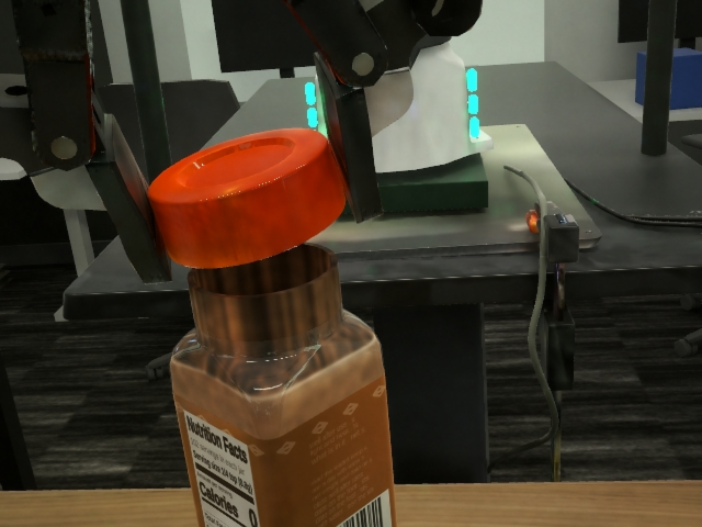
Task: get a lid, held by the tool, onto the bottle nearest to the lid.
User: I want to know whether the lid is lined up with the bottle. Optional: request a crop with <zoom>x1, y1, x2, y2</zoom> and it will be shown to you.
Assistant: <zoom>80, 110, 390, 420</zoom>
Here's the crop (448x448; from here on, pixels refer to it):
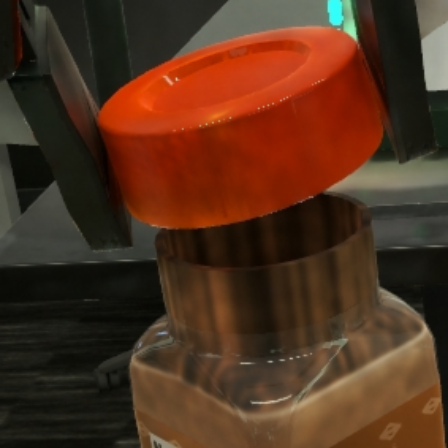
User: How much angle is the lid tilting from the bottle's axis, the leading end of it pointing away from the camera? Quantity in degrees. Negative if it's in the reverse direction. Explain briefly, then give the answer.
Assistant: If it were straight, the lid would be seen about 72° from end-on
It's seen about 69° from end-on
Its tail end leans 72 - 69 = 3° toward the camera, so its leading end points away from the camera
Answer: 3
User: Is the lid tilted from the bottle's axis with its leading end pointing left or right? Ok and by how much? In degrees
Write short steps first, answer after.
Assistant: Leading end at (255, 164)
10 mm back along its center line: (237, 109)
If it were straight, that would be at (248, 106)
The difference has a component of 10.6 px left
At about 6.15 px/mm, that's 10.6 / 6.15 = 1.7 mm
Its tail end leans asin(1.7 / 10) = 10° that way, so its leading end points right
Answer: Right, 10 deg
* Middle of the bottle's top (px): (263, 226)
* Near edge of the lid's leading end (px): (264, 216)
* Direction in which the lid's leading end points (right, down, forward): [0.25, 0.87, 0.43]
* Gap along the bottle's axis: 11.2 mm
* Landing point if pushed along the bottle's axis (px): (264, 226)
